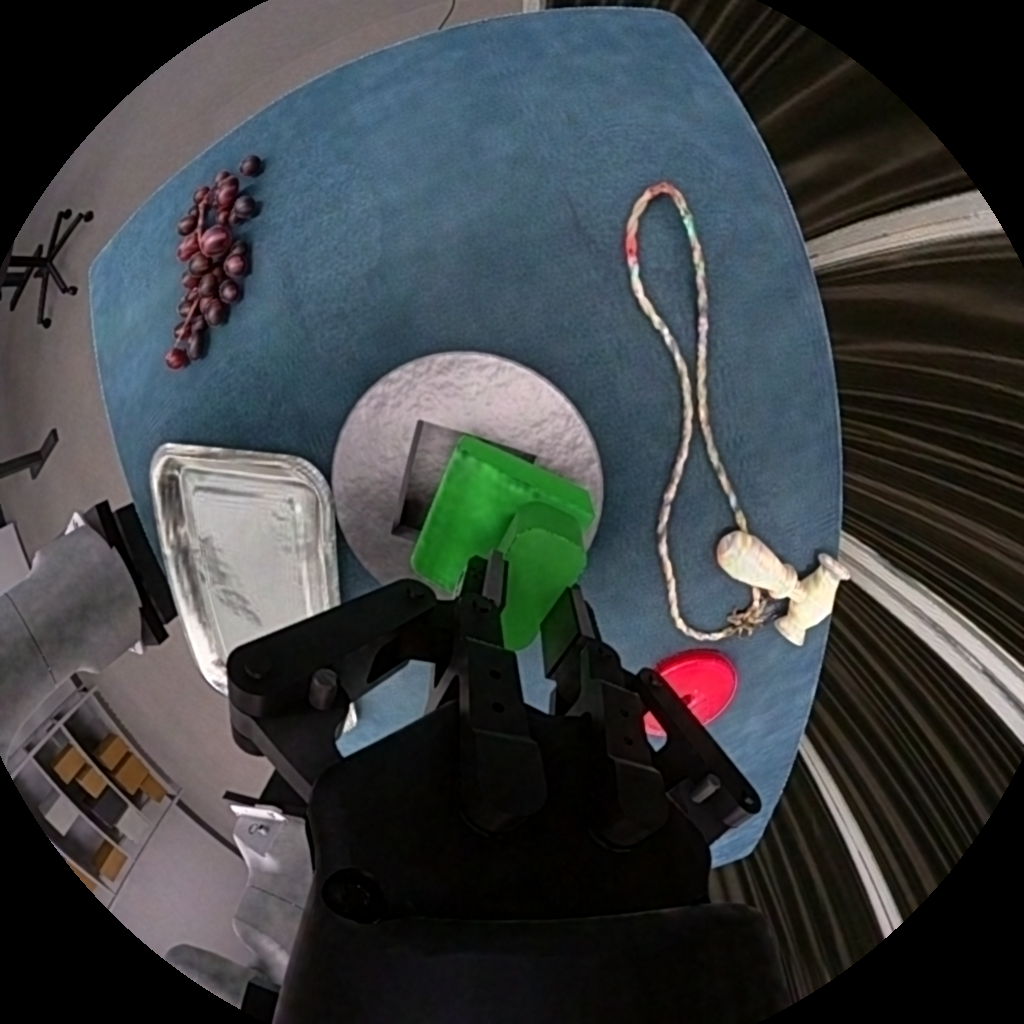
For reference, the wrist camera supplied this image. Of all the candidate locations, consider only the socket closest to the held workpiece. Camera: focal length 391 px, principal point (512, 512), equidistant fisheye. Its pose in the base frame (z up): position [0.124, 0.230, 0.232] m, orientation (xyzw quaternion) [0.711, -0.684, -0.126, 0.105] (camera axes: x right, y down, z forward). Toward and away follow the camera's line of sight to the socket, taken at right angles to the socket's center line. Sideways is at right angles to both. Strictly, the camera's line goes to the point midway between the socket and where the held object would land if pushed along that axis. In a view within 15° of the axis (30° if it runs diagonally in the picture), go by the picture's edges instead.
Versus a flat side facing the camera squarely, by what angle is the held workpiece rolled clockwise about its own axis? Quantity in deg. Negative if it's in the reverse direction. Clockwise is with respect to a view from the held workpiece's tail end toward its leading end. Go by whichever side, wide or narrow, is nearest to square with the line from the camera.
14

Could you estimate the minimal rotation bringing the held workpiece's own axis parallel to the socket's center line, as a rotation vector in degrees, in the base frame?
[2, 8, 0]

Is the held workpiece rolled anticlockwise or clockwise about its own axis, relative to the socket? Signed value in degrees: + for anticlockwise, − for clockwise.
-7

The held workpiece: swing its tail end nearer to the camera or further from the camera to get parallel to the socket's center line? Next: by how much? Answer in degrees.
8° nearer

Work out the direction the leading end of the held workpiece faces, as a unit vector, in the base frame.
[0.13, -0.03, -0.99]

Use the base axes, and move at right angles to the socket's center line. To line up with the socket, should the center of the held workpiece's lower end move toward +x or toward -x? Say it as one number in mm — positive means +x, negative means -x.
3

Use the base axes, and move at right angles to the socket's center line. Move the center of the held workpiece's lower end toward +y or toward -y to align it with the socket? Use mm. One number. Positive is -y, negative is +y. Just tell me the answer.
-23

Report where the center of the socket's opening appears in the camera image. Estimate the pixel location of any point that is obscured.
(460, 497)

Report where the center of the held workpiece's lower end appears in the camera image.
(499, 519)

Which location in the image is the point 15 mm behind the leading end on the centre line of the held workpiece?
(496, 534)

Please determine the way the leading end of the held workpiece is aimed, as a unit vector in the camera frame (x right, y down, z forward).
[0.07, -0.44, 0.89]

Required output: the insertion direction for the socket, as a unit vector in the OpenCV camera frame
[0.03, -0.32, 0.95]

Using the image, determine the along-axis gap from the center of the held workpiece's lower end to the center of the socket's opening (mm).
24

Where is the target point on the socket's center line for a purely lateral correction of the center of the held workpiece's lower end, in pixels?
(452, 511)

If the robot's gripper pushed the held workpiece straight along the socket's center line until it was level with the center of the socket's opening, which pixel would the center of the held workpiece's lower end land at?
(502, 504)
